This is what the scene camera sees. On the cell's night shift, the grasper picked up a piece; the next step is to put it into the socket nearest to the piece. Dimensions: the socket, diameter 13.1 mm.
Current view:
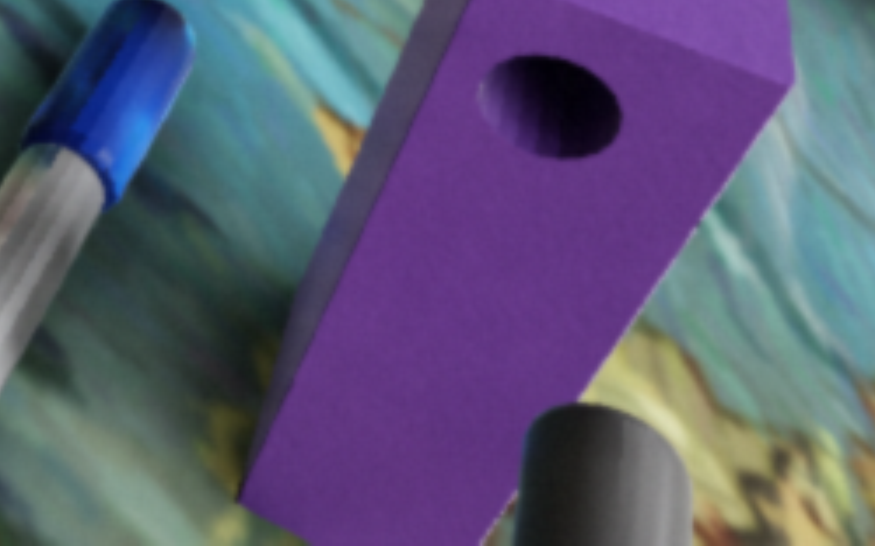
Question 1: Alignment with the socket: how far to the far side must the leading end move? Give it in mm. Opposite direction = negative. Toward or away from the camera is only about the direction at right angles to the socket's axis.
-4.0

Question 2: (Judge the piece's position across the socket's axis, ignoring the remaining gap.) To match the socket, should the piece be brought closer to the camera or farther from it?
Closer

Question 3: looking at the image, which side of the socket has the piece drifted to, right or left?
right

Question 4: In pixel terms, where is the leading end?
(606, 444)

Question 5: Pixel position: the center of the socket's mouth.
(548, 107)

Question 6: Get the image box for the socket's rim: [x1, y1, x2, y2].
[478, 55, 621, 159]

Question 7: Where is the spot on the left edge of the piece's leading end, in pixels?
(526, 421)

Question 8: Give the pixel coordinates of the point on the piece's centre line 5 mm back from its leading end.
(603, 502)

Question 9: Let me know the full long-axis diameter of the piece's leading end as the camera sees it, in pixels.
169

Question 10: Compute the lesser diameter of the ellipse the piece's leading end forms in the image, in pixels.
96

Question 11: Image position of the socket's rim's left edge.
(477, 94)

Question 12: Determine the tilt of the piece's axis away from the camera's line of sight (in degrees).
52

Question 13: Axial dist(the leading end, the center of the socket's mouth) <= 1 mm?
No

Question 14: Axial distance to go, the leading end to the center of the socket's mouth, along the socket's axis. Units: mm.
32.5 mm

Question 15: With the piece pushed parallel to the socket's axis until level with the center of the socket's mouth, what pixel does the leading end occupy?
(621, 153)

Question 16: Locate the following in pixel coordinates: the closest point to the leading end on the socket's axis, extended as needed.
(515, 384)

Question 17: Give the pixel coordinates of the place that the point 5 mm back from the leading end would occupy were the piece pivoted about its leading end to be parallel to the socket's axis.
(603, 502)
